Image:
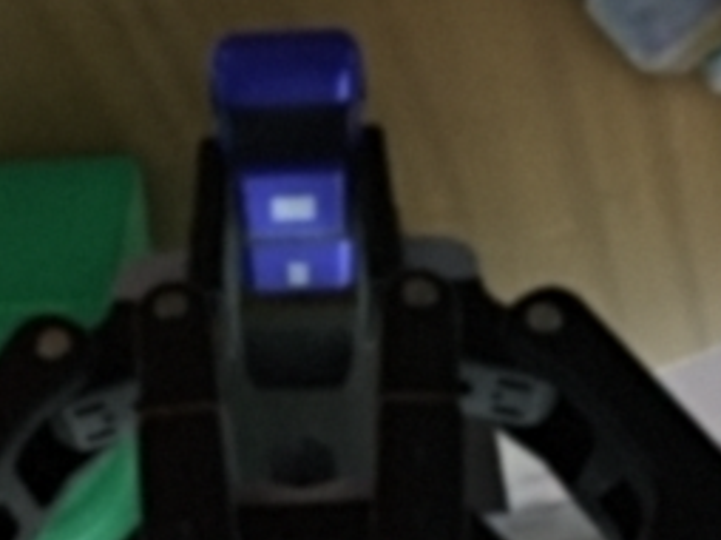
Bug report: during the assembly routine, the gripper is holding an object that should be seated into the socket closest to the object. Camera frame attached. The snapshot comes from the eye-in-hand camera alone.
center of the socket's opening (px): [297, 358]
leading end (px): [299, 280]
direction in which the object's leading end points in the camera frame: [0.02, 0.70, 0.71]
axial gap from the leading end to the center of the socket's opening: 35 mm
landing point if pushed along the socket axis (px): [301, 367]
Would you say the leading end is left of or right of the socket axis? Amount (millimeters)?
1 mm right
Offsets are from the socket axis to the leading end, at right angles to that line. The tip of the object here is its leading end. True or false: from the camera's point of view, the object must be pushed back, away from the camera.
True
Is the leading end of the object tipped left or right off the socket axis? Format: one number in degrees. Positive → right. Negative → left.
1
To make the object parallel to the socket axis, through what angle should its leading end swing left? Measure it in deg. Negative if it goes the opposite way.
1
